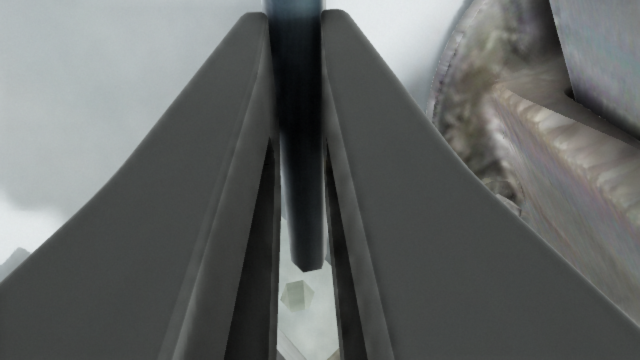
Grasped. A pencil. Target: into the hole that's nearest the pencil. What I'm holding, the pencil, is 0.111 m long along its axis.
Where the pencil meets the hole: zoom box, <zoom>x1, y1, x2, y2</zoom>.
<zoom>220, 160, 420, 360</zoom>
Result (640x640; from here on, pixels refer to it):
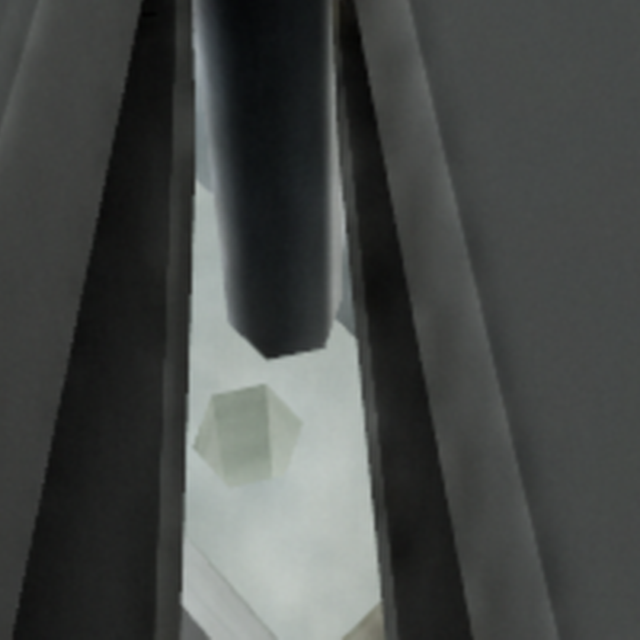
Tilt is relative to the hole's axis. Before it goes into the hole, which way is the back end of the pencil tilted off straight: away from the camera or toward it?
The back end is tilted 7° away from the camera.
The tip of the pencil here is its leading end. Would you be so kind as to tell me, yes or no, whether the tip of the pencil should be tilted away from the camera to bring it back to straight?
Yes
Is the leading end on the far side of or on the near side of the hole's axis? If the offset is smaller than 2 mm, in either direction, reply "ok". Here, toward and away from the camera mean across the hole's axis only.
ok
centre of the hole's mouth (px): [247, 434]
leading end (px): [285, 312]
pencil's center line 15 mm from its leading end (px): [277, 175]
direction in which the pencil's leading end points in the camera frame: [0.01, 0.66, 0.75]
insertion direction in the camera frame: [-0.01, 0.57, 0.82]
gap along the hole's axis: 0.0209 m
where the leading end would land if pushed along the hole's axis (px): [289, 426]
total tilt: 7 degrees
